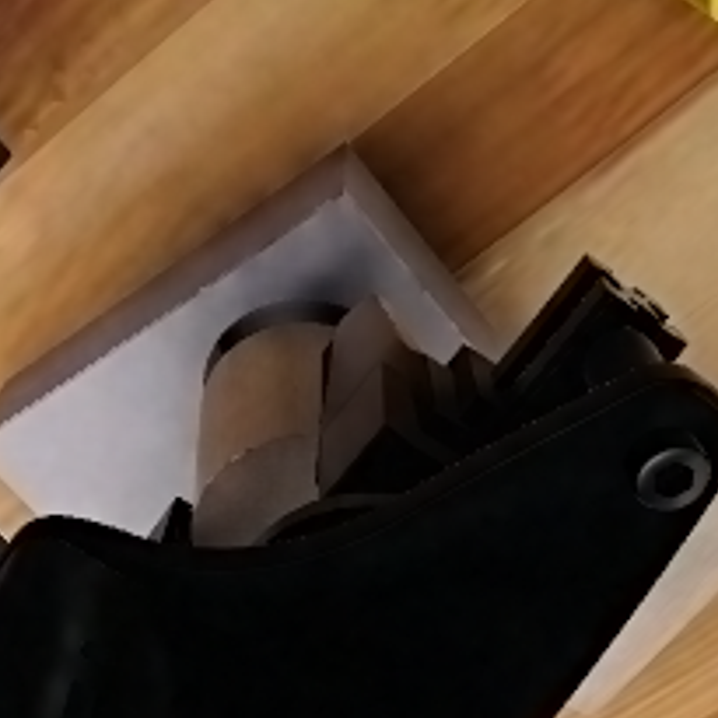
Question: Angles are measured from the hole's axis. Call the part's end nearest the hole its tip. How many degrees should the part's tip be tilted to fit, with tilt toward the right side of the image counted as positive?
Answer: 5°
